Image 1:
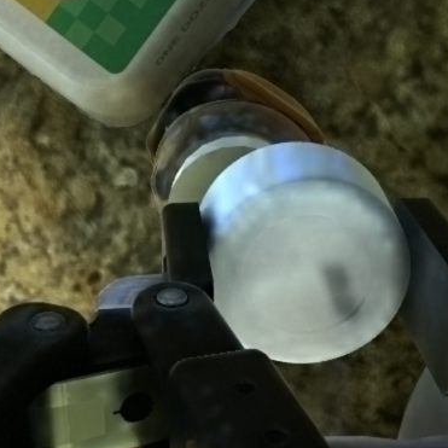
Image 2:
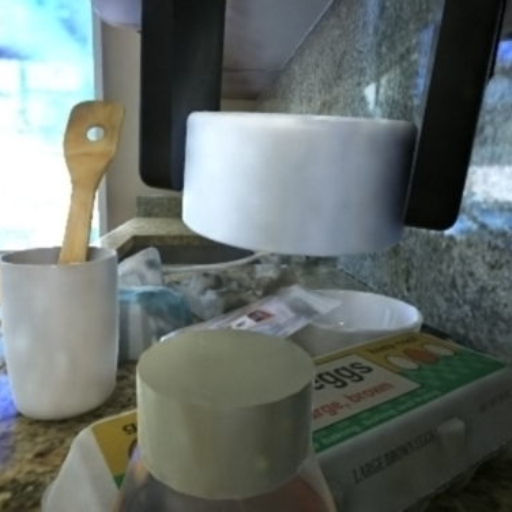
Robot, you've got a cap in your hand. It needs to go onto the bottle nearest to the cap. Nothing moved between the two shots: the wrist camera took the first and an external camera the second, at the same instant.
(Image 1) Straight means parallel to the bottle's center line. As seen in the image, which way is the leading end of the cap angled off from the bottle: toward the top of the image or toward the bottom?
top
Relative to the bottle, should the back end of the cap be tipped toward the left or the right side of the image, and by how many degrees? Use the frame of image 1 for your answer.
Toward the left side, 5 degrees
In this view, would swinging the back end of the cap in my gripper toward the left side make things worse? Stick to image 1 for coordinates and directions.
No
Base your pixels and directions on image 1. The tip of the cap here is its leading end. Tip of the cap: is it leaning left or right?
Left.
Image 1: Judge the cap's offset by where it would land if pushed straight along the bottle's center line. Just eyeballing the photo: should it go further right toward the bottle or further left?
It should go further left.
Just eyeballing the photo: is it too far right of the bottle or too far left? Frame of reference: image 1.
It's too far right.
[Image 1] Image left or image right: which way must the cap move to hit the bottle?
Image left
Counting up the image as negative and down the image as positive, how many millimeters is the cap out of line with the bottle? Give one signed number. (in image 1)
-4 mm
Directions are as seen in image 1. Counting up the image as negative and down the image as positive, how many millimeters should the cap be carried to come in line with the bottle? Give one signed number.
+4 mm
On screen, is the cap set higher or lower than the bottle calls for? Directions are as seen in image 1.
higher
